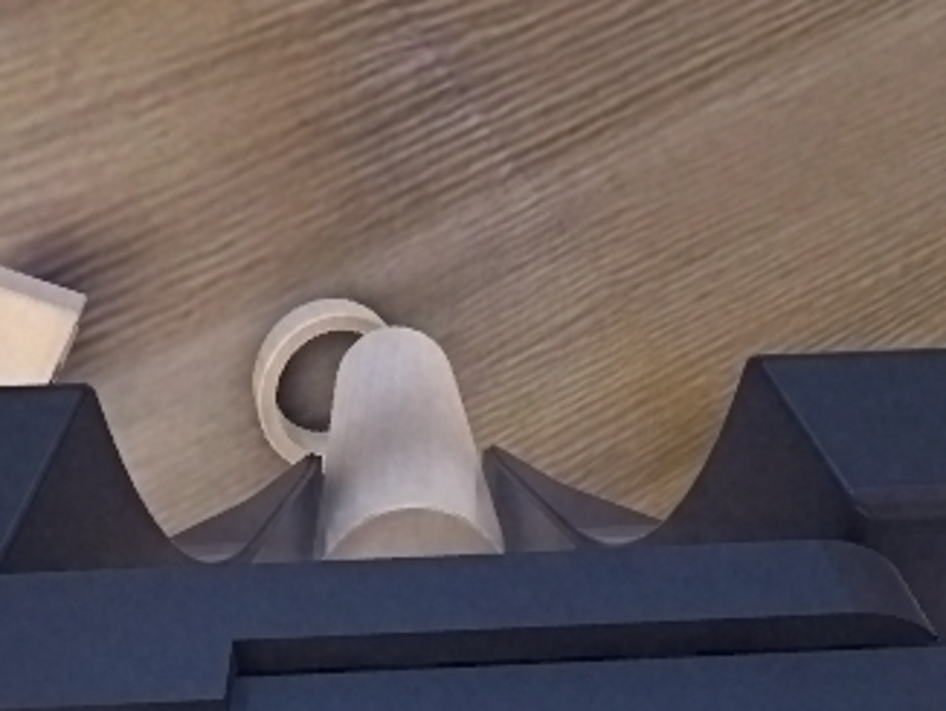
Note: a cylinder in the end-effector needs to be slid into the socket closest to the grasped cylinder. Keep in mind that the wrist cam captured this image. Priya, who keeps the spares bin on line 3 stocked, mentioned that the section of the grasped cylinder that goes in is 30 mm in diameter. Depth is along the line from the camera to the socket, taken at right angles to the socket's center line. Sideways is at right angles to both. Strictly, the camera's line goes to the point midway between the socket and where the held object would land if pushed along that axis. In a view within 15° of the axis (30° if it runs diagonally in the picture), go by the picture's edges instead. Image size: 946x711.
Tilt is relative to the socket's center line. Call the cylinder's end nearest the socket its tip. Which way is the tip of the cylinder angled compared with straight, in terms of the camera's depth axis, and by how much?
Away from the camera, 9°
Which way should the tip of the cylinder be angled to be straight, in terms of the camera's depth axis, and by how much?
Toward the camera, 9°
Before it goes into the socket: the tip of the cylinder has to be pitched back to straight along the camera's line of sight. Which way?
Toward the lens
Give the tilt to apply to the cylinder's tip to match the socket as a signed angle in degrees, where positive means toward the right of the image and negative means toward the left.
-11°
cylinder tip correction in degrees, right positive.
-11
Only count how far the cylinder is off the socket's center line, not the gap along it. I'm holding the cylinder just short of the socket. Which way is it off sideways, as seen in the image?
Right.
